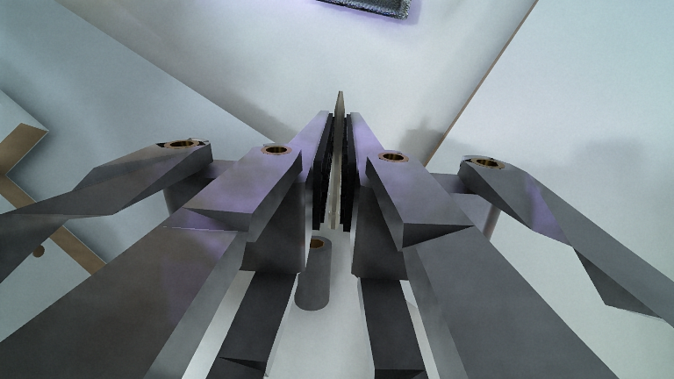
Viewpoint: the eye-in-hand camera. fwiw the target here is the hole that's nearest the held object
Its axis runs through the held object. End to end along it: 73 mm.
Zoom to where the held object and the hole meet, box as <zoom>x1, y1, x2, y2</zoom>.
<zoom>260, 170, 380, 290</zoom>
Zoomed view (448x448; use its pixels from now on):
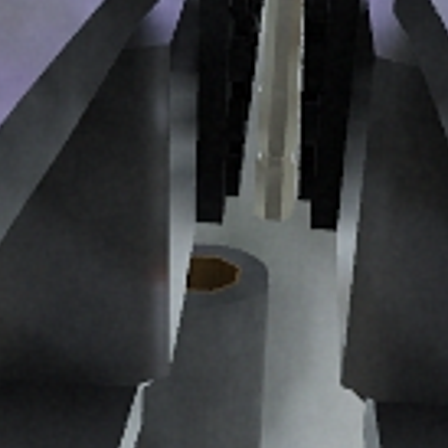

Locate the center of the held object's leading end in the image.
(273, 211)

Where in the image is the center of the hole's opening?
(201, 272)

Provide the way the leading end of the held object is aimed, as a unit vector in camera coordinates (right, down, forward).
[-0.06, 0.95, 0.32]

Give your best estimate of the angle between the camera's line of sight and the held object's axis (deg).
63

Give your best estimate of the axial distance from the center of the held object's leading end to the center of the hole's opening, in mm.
11.9

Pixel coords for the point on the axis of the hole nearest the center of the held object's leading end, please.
(203, 203)

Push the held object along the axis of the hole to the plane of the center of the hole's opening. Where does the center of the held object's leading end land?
(269, 281)

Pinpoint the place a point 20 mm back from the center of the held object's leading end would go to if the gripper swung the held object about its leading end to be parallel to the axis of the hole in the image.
(279, 86)

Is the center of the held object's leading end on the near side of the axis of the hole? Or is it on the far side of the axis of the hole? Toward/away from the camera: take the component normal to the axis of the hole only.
Near side

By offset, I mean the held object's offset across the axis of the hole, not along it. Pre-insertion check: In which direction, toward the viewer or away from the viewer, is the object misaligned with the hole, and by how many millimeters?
Toward the viewer, 2.3 mm

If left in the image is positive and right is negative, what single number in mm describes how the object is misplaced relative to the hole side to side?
-10.8 mm

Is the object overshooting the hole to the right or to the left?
right

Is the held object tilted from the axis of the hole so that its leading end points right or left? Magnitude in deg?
0°
